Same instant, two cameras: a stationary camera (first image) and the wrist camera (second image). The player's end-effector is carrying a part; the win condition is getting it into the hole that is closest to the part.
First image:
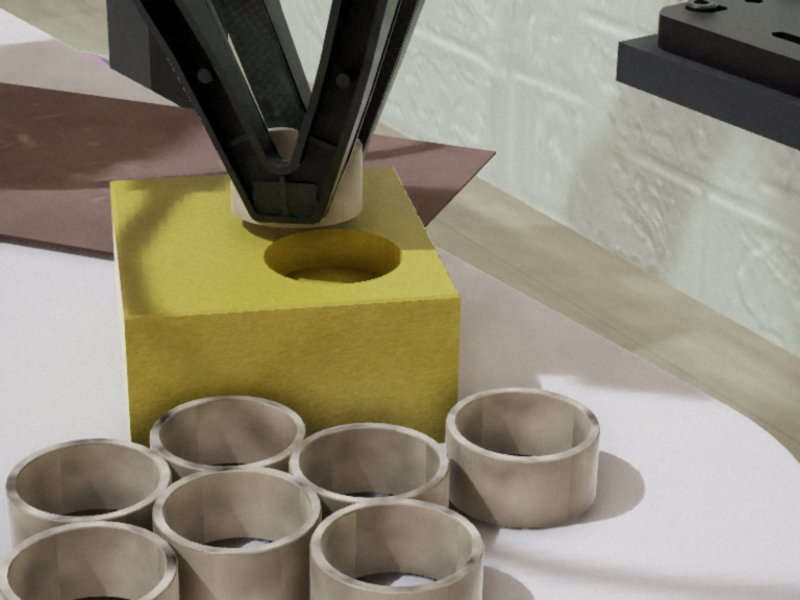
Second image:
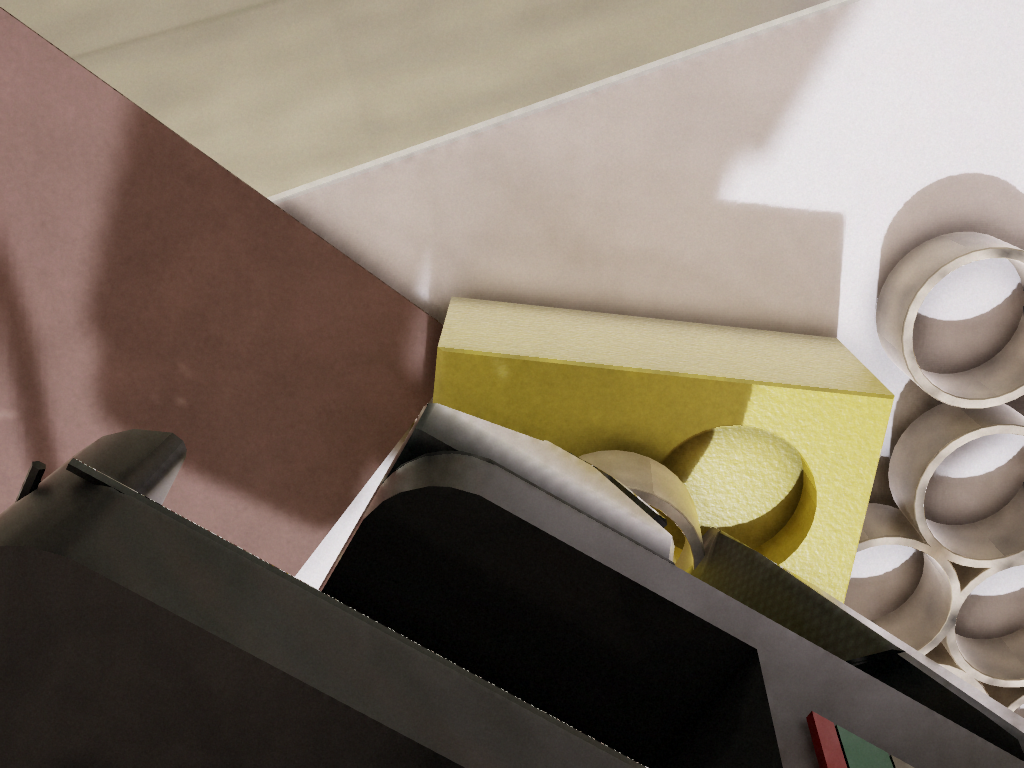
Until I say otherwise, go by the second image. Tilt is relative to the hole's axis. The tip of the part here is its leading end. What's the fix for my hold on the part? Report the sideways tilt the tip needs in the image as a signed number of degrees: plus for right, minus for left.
-4°
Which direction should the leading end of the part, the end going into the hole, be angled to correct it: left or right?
left
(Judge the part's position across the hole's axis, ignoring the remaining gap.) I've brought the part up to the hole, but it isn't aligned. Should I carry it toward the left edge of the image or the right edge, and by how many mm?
The right edge, 18 mm
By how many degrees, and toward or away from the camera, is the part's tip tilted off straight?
2 degrees, away from the camera.
